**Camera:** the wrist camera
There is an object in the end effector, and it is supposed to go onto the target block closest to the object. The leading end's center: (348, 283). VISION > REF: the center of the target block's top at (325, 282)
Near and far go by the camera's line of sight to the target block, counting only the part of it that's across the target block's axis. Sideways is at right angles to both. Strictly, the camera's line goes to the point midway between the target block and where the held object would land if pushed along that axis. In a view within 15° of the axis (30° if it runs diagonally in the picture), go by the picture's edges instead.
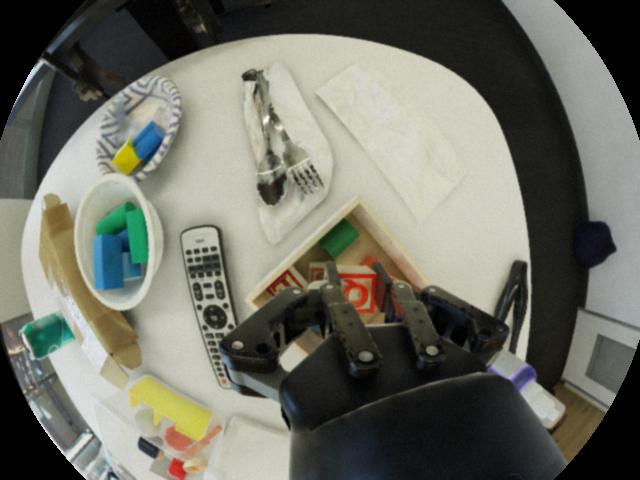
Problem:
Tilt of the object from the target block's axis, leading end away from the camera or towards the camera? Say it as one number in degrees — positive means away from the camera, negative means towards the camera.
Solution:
0
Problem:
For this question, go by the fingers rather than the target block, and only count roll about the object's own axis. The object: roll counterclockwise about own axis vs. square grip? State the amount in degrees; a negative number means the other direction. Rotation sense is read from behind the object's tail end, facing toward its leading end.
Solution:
0
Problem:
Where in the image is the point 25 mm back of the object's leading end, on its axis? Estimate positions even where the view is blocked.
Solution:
(354, 292)
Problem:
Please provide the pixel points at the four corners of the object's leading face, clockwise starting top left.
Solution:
(330, 264), (367, 265), (364, 300), (329, 300)
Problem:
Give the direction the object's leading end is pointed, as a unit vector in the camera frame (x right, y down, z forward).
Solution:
[-0.05, -0.07, 1.00]
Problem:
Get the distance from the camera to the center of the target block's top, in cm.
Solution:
22.4 cm
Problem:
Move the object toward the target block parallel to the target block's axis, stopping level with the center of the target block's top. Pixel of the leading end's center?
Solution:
(342, 274)
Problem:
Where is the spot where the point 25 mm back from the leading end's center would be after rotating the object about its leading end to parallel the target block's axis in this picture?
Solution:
(354, 292)
